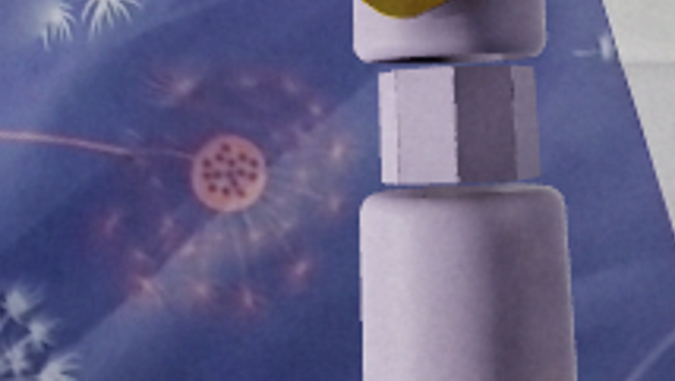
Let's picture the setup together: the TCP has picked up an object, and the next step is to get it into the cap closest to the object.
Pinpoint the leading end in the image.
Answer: [456, 70]
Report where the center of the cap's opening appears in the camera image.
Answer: [451, 58]
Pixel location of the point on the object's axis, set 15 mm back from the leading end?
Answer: [462, 216]
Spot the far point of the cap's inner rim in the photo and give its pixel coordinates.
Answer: [451, 62]
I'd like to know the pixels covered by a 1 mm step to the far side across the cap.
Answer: 0.5
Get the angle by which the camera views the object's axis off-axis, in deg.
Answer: 87
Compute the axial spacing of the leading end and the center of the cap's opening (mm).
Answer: 1
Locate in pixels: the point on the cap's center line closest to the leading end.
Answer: [451, 71]
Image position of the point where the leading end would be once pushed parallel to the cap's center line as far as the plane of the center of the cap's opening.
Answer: [455, 57]
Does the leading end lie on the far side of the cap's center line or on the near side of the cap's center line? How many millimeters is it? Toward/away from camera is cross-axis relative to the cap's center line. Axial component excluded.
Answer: Hard to tell from this view: probably between 15 mm to the near side and 14 mm to the far side. I'd look again from closer, or from another side.
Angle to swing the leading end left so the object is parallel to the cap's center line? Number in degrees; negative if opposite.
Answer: 0
